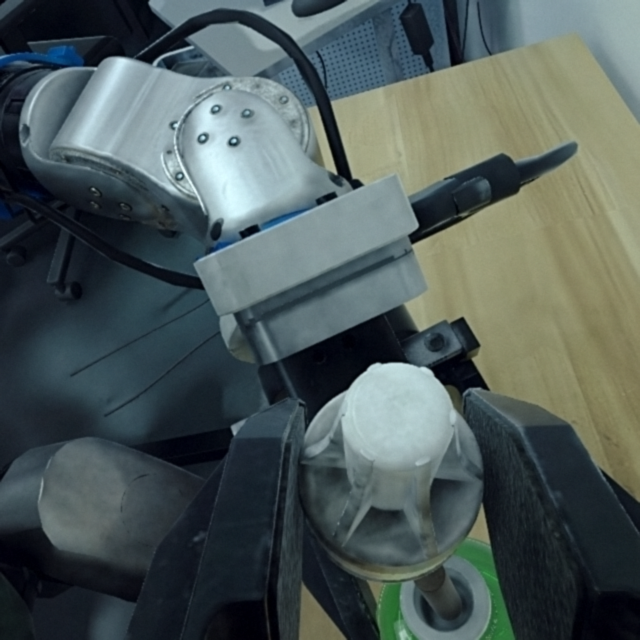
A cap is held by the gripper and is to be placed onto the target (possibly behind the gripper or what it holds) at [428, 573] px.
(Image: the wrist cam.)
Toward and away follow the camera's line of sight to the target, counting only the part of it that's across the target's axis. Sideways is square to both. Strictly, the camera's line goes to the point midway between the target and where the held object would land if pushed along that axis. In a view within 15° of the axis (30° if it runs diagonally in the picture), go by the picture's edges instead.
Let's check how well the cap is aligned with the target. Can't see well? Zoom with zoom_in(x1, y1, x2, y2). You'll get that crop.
zoom_in(250, 390, 500, 640)
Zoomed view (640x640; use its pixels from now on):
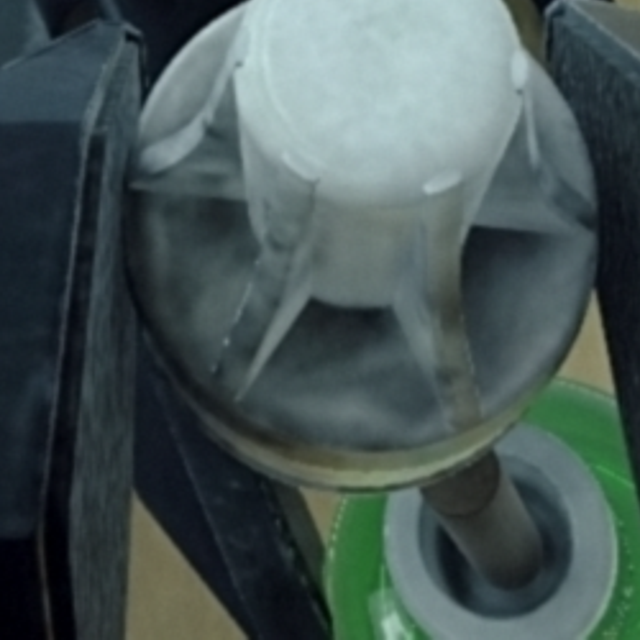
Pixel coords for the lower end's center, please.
(347, 260)
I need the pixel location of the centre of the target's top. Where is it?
(456, 469)
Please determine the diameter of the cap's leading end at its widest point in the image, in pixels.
447 px
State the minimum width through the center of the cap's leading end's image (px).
426 px
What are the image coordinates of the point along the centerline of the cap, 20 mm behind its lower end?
(359, 182)
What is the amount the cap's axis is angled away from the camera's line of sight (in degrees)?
12°
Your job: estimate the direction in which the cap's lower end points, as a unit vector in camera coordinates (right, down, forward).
[0.07, 0.47, 0.88]
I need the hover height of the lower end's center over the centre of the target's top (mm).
34.3 mm
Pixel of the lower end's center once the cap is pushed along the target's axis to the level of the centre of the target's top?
(432, 411)
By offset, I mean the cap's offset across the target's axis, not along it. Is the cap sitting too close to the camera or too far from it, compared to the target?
Too far
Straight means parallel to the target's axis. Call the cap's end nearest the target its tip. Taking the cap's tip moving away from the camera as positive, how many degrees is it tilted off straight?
15°
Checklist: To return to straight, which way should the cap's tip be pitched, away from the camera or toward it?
The tip should be pitched 15° toward the camera.
